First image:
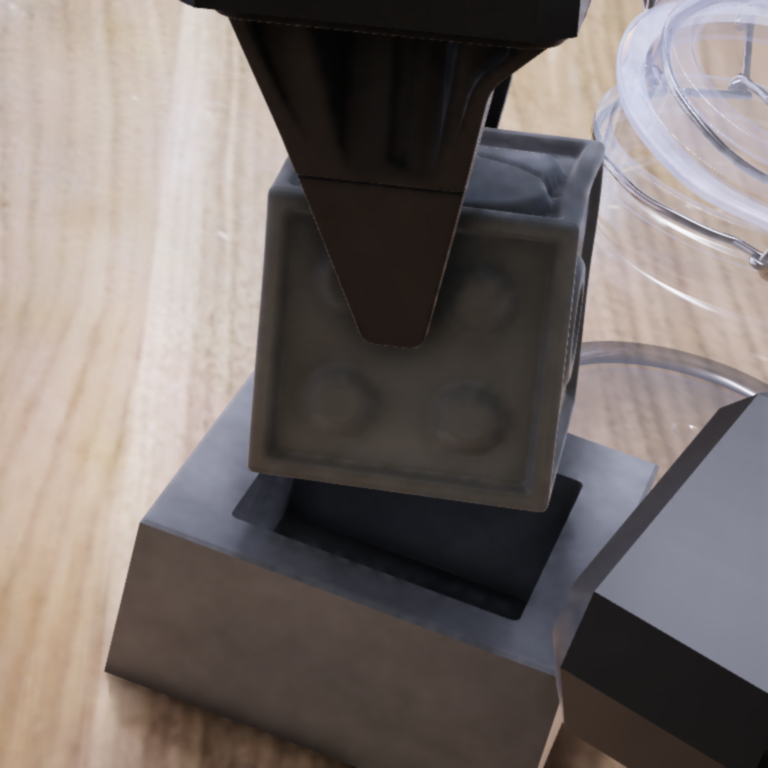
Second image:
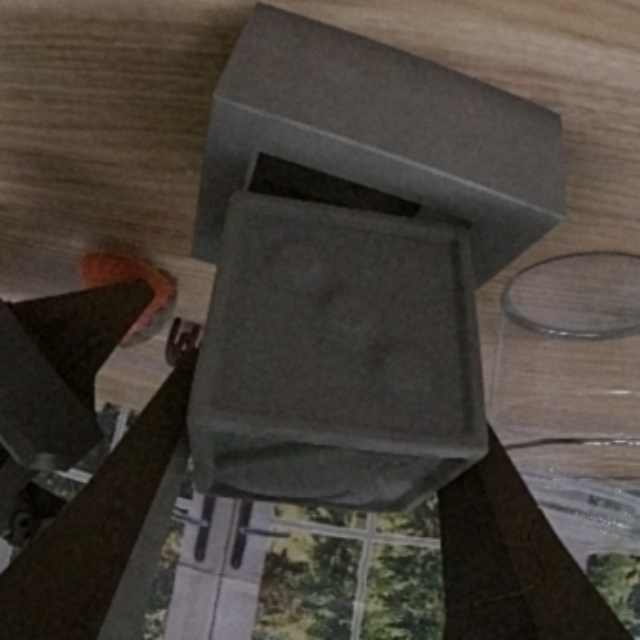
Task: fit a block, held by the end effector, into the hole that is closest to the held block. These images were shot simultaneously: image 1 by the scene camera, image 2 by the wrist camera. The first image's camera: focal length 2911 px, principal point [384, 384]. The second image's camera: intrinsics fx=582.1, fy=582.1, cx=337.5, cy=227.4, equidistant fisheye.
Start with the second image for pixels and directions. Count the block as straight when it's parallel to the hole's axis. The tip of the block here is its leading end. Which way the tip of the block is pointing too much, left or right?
It points too much to the left.
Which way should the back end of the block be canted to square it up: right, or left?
It should be canted left.
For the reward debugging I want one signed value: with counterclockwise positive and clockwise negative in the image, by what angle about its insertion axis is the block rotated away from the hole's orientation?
6.1°
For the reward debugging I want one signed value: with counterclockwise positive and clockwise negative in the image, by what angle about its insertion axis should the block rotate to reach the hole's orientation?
-6.1°
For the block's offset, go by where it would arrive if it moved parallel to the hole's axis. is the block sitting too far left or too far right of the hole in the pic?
too far right
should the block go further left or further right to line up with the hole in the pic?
further left
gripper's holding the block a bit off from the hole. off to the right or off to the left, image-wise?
to the right
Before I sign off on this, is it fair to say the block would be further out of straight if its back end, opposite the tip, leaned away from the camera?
No
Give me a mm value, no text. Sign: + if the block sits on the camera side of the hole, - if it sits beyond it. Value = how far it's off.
2.5
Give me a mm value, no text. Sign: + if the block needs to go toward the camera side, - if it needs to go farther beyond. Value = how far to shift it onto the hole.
-2.5
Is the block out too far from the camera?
No
